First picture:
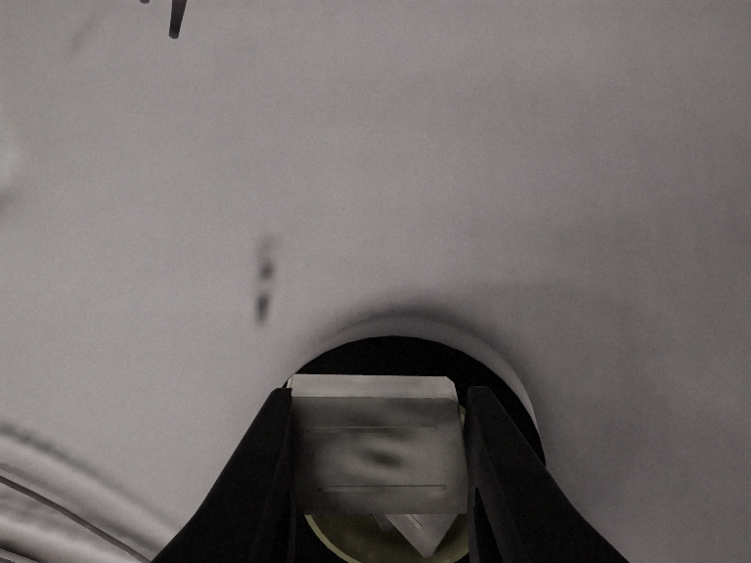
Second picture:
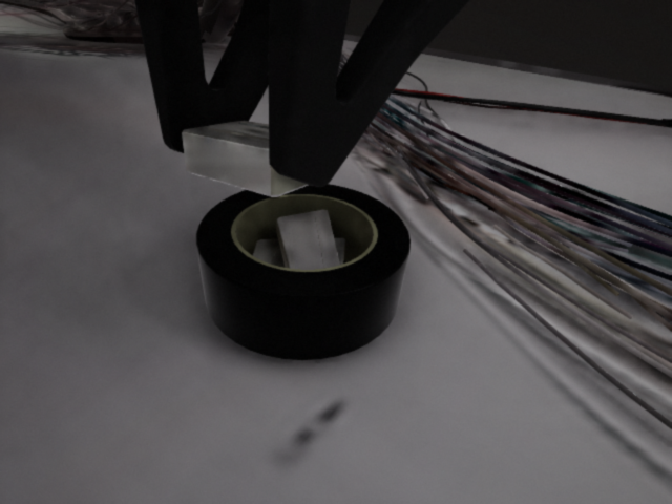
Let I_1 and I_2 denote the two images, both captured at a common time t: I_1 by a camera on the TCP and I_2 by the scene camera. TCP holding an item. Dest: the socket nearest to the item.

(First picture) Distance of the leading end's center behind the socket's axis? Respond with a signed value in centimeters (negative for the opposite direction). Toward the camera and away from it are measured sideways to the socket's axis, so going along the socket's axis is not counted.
-1.75

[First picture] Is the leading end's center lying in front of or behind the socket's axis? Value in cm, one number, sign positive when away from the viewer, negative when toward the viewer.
-1.75

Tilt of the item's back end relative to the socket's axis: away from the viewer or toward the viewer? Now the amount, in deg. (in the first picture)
Away, 6°

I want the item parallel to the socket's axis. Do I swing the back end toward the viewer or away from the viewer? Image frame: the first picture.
Toward

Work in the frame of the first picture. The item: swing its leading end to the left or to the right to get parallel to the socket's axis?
Right
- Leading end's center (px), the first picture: [380, 430]
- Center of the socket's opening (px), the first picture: [396, 481]
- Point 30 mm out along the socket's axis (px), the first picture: [380, 559]
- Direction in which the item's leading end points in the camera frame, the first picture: [-0.01, -0.29, 0.96]
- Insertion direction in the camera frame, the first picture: [0.11, -0.16, 0.98]
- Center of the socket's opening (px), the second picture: [305, 227]
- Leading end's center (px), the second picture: [256, 173]
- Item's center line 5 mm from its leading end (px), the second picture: [255, 149]
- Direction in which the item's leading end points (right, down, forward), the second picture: [-0.04, 0.90, 0.43]
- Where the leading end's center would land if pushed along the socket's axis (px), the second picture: [261, 258]
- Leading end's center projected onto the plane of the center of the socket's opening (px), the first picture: [392, 390]
